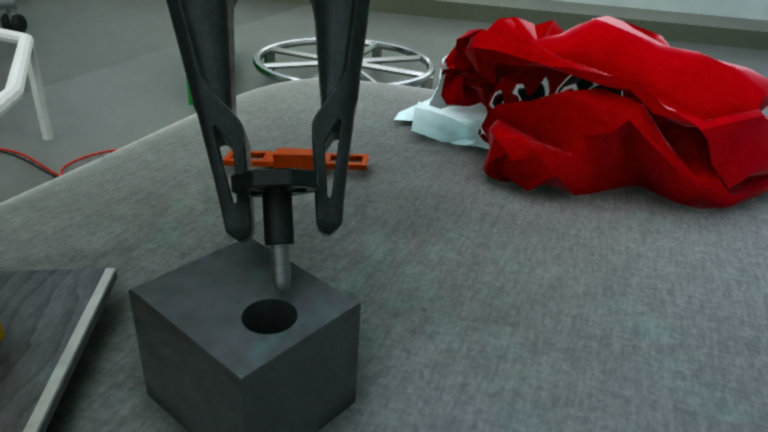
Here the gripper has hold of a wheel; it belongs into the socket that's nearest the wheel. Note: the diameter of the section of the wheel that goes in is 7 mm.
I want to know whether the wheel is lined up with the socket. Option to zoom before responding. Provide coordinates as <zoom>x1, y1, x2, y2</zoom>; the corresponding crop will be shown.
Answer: <zoom>110, 90, 370, 350</zoom>
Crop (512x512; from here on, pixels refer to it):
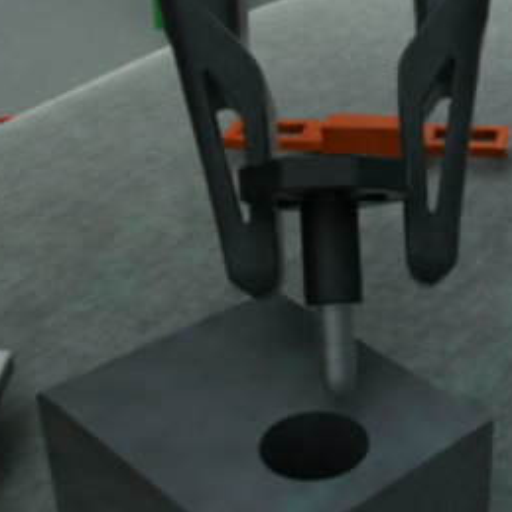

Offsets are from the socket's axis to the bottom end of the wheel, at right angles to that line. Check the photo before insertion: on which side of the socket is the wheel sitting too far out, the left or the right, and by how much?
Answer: The right, 3.0 mm

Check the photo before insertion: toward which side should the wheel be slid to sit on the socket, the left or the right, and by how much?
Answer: The left, 3.0 mm

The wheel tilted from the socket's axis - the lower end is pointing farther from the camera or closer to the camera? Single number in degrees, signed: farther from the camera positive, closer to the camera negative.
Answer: -34.9

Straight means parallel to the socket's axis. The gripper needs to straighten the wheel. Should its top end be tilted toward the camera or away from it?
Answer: toward

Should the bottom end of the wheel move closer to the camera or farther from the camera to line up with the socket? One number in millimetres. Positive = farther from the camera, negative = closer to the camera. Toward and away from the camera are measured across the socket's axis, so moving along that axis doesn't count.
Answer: -4.9

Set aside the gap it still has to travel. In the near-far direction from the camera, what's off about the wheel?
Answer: It's too far from the camera.

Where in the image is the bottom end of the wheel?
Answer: (338, 396)

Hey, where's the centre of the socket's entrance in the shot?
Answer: (314, 444)

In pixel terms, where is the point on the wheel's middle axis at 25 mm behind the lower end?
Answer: (328, 190)

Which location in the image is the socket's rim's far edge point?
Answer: (313, 411)

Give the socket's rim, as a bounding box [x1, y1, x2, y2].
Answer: [258, 411, 369, 481]

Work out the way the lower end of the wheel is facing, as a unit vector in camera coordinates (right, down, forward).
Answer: [0.07, 0.99, -0.08]

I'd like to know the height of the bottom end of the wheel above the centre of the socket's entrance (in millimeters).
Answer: 3.3 mm

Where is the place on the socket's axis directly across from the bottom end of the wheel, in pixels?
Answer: (313, 422)

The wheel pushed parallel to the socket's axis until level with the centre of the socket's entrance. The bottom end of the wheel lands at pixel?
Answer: (339, 417)

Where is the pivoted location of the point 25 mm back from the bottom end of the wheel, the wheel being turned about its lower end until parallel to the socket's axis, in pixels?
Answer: (334, 212)
